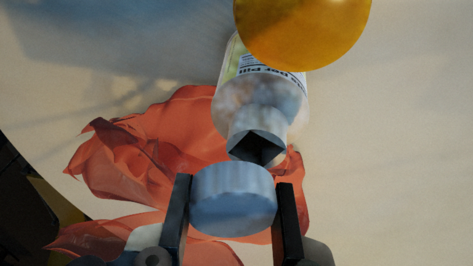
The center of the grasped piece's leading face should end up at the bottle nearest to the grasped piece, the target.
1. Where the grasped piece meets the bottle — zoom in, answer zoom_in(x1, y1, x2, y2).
zoom_in(120, 70, 310, 260)
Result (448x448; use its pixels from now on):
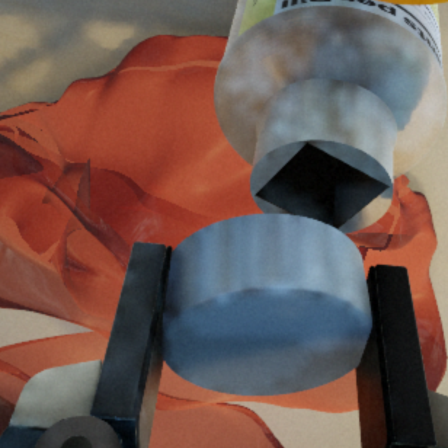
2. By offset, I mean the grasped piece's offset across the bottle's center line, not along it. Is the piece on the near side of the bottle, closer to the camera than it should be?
No
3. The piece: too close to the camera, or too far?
Too far
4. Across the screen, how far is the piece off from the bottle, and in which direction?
9.5 mm to the left
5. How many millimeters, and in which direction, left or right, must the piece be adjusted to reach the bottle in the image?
9.5 mm, right
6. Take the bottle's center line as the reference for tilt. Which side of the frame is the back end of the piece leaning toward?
Right
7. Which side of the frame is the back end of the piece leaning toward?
Right
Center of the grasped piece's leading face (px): [264, 276]
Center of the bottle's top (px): [320, 190]
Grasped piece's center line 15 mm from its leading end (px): [268, 345]
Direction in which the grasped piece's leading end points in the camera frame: [-0.06, -0.71, 0.70]
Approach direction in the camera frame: [0.11, -0.71, 0.70]
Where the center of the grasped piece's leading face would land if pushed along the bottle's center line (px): [276, 194]
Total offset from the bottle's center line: 9.9 mm
